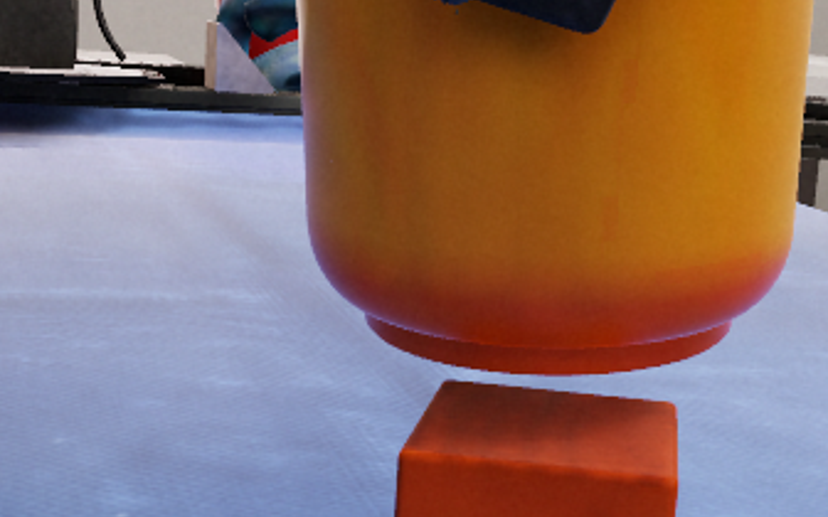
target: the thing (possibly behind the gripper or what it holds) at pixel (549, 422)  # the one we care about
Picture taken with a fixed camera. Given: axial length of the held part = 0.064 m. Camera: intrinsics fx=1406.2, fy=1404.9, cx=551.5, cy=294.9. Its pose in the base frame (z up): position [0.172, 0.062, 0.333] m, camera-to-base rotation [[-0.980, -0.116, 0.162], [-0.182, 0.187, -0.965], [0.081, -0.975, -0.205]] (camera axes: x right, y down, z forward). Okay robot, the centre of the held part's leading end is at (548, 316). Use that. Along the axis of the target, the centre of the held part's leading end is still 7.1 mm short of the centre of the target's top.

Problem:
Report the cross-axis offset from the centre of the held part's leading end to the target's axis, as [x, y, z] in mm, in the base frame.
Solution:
[-3.3, 14.2, 0.0]
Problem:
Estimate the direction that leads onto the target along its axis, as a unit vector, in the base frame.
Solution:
[0.00, 0.00, -1.00]
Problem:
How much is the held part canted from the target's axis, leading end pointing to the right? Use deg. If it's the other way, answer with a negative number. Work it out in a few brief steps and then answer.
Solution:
Leading end at (548, 316)
20 mm back along its center line: (552, 126)
If it were straight, that would be at (564, 125)
The difference has a component of 11.7 px to the left
At about 9.89 px/mm, that's 11.7 / 9.89 = 1.2 mm
Its tail end leans asin(1.2 / 20) = 3° that way, so its leading end points to the right
Answer: +3
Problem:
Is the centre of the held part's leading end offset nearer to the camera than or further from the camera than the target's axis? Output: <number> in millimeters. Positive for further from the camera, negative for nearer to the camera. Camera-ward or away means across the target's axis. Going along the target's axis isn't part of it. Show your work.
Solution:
Leading end at (548, 316), target at (549, 422)
Gap along the axis ≈ 7.1 mm
Pushed straight on, it lands at (543, 381)
Its miss has a component of 40.3 px further from the camera
Scale that way ≈ 2.77 px/mm
Offset = 40.3 / 2.77 = 14.5 mm
Answer: +14.5
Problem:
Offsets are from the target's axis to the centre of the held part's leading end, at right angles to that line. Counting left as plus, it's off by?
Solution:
1.0 mm
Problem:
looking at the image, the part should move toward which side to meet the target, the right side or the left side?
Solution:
the right side
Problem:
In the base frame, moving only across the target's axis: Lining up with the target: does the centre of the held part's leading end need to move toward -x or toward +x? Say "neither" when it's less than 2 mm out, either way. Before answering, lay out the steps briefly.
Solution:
Move to the right ≈ 1.0 mm, along [-0.99, -0.16, 0.00]
Move further from the camera ≈ -14.6 mm, along [0.16, -0.99, 0.00]
x: 1.0 × -0.99 + -14.6 × 0.16 = -3.3 mm
Answer: -x
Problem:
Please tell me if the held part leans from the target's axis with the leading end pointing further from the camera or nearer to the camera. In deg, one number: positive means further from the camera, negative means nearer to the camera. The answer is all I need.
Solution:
+4
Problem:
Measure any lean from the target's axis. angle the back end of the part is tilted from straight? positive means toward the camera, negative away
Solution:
+4°
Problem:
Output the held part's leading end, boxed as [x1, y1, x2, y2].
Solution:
[365, 269, 730, 377]
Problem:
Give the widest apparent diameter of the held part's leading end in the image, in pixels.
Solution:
365
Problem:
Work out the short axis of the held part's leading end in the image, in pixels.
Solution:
108
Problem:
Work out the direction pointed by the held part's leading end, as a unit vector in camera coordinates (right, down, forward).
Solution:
[-0.02, 0.96, 0.28]
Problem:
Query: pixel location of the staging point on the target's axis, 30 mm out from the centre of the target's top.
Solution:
(575, 107)
